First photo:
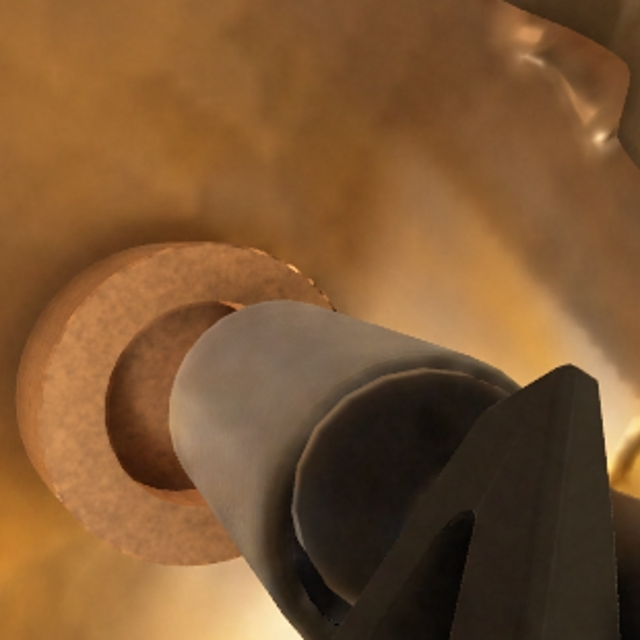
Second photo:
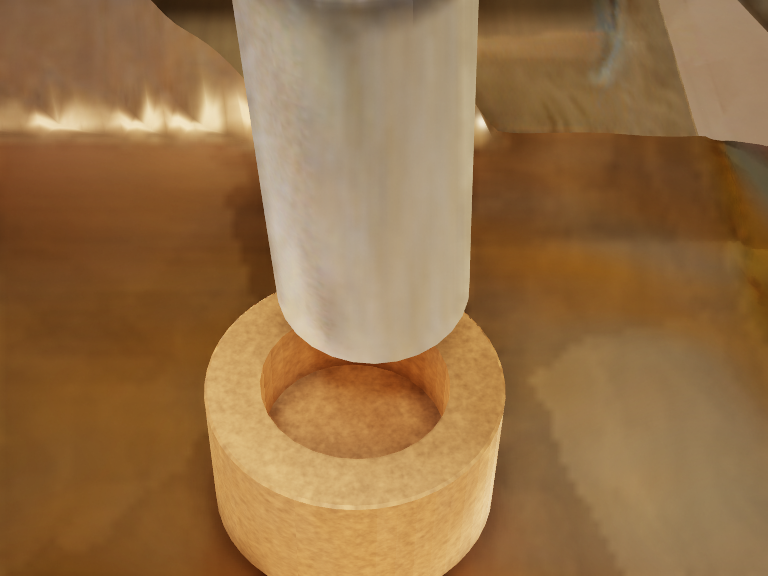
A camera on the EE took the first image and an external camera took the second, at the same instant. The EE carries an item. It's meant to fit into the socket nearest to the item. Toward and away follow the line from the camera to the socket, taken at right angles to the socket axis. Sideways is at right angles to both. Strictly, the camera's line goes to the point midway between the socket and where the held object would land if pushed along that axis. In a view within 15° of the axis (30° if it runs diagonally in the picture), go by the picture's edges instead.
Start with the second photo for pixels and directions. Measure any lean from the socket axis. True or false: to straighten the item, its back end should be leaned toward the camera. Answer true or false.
false
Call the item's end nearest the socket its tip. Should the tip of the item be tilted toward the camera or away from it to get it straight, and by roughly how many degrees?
Toward the camera, 6°
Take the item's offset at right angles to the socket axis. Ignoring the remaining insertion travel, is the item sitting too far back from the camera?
Yes.
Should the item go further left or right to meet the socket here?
left
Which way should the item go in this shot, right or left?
It should go left.
